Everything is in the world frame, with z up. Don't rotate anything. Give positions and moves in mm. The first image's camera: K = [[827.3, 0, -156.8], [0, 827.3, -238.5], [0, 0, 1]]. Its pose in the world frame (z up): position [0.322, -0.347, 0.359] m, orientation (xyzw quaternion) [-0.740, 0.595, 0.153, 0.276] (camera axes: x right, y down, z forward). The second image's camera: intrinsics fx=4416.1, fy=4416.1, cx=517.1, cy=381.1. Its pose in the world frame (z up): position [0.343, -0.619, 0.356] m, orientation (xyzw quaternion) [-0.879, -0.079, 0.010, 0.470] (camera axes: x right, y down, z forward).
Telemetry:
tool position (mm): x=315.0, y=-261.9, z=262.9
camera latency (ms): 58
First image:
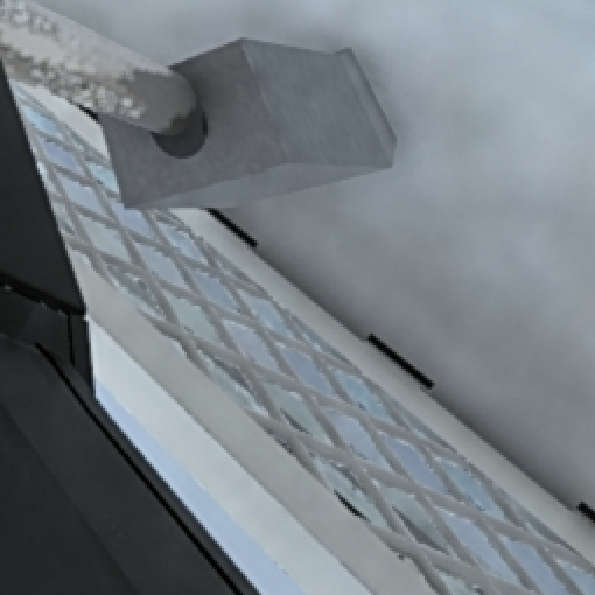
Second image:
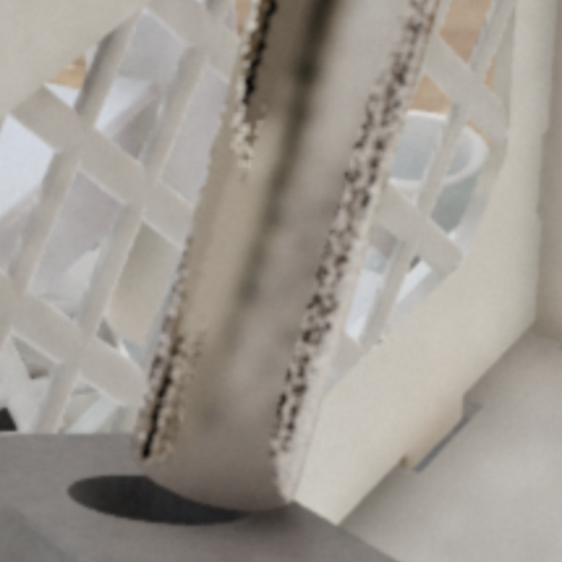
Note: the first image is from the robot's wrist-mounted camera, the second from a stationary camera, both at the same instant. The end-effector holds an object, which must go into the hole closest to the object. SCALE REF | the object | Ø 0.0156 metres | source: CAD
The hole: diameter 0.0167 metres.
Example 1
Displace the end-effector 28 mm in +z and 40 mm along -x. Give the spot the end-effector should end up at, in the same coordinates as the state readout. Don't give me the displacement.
x=275.0, y=-261.9, z=290.9
